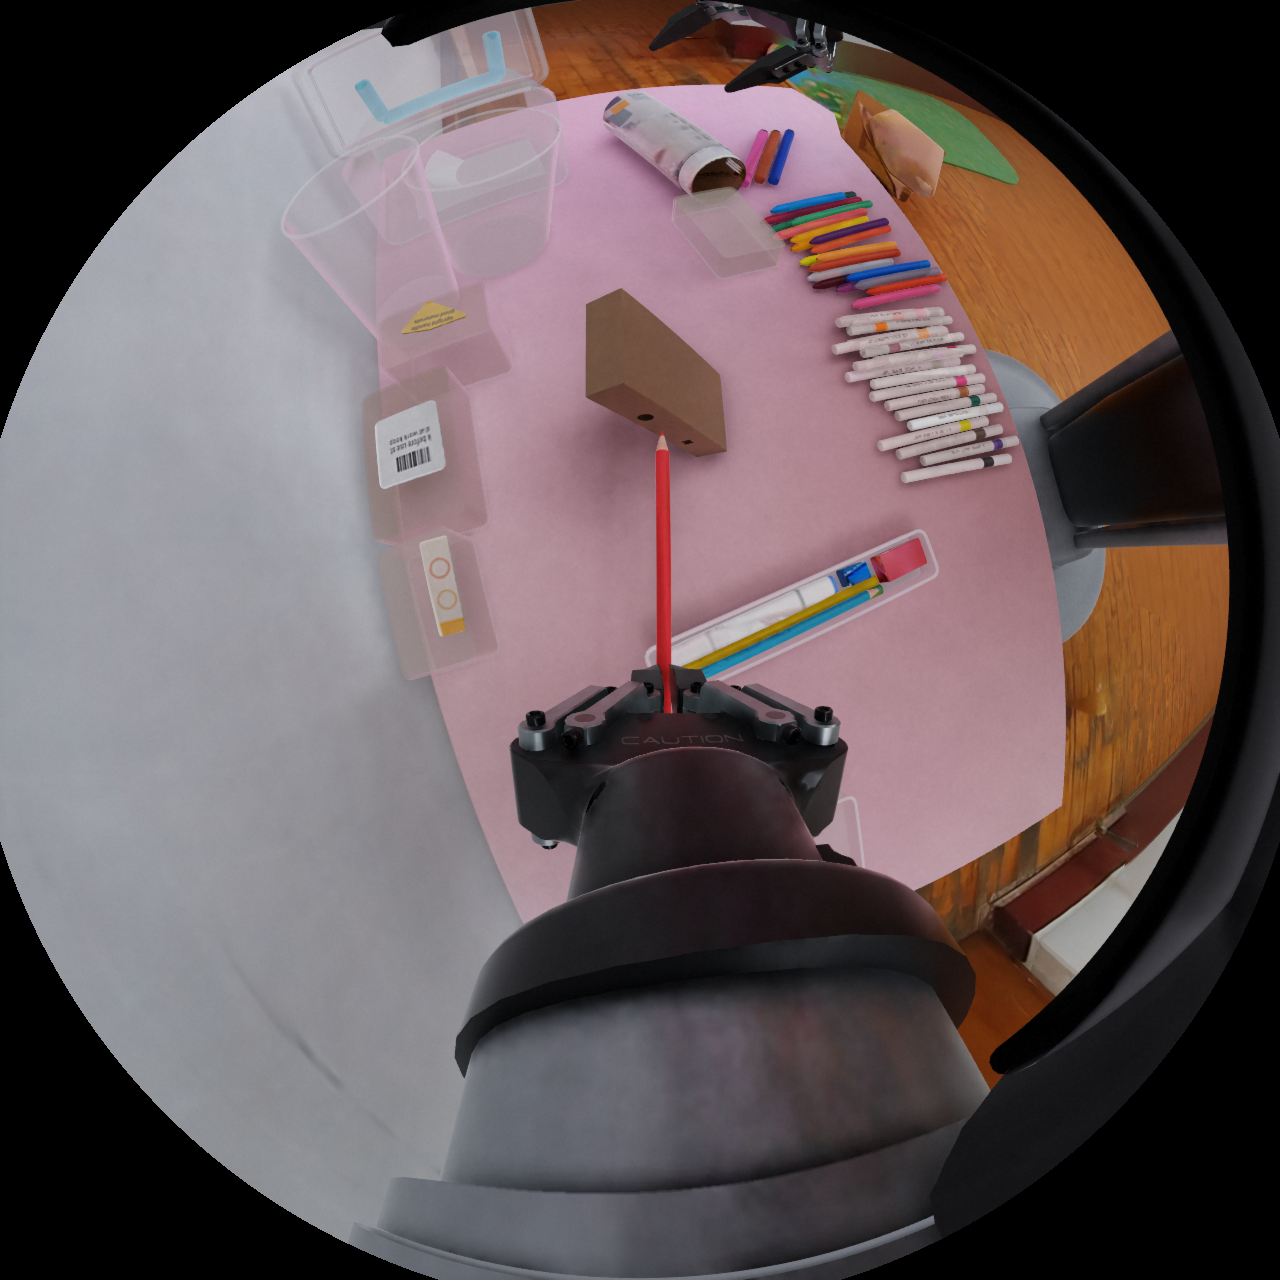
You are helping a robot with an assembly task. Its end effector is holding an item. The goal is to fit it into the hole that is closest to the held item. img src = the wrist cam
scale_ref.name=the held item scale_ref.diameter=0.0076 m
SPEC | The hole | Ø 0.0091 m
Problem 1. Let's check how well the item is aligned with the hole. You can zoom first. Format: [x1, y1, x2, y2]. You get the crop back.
[610, 400, 710, 500]
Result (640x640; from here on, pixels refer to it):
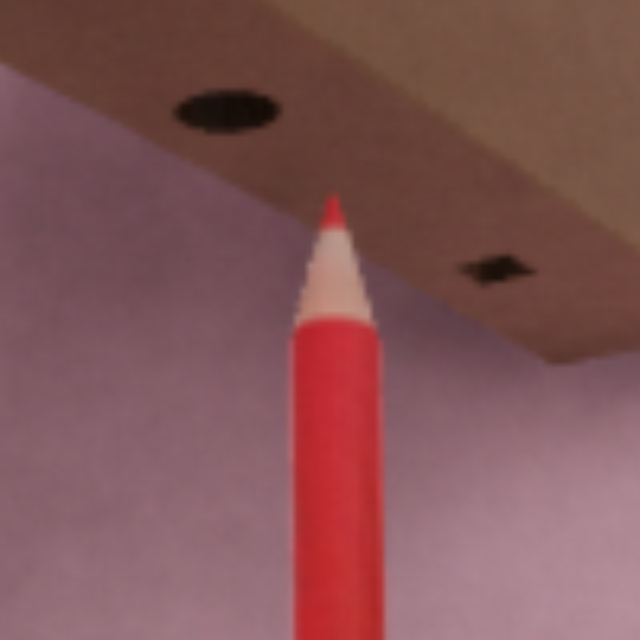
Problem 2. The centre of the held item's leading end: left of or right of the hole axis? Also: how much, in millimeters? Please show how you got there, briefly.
Leading end at (332, 198), hole at (227, 112)
Gap along the axis ≈ 9.7 mm
Pushed straight in, it lands at (327, 96)
Its miss has a component of 100.2 px right
Scale that way ≈ 11.67 px/mm
Offset = 100.2 / 11.67 = 8.6 mm
Answer: 8.6 mm right
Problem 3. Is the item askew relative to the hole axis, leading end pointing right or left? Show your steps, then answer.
Leading end at (332, 198)
30 mm back along its center line: (337, 519)
If it were straight, that would be at (348, 528)
The difference has a component of 11.1 px left
At about 12.17 px/mm, that's 11.1 / 12.17 = 0.9 mm
Its back end leans asin(0.9 / 30) = 2° that way, so its leading end points right
Answer: right
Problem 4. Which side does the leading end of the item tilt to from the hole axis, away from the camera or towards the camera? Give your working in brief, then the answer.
If it were straight, the item would be seen about 68° from end-on
It's seen about 63° from end-on
Its back end leans 68 - 63 = 5° towards the camera, so its leading end points away from the camera
Answer: away
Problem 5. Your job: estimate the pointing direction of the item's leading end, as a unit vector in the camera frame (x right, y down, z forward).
[0.00, -1.00, 0.02]
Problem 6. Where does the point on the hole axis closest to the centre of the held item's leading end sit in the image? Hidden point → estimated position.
(232, 212)
